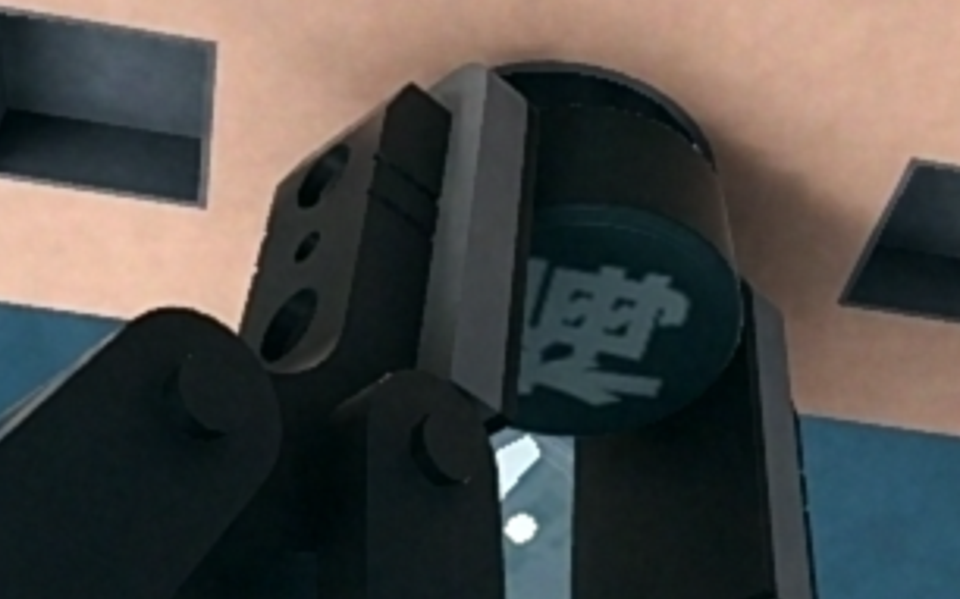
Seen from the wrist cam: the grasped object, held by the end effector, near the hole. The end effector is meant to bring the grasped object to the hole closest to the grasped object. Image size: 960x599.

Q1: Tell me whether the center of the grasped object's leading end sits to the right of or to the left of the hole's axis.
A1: Right
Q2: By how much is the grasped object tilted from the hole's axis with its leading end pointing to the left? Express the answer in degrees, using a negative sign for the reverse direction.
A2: +3
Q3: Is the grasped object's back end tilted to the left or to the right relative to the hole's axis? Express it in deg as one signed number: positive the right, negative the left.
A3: +3
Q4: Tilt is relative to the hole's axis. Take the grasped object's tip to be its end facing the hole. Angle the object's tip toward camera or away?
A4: toward
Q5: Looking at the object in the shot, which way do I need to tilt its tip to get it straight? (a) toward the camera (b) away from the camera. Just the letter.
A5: a
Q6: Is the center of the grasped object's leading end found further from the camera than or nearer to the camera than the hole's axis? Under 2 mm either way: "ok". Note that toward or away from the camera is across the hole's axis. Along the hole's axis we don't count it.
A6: ok
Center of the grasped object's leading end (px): (573, 223)
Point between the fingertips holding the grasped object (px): (558, 278)
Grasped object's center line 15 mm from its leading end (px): (579, 336)
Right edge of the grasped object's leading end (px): (725, 223)
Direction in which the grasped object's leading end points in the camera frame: [-0.05, -0.61, 0.79]
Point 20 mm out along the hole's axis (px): (545, 343)
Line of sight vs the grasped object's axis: 42°
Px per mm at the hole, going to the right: 10.0
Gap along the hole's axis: 5.4 mm
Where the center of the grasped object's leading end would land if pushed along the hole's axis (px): (574, 183)
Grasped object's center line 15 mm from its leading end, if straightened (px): (570, 346)
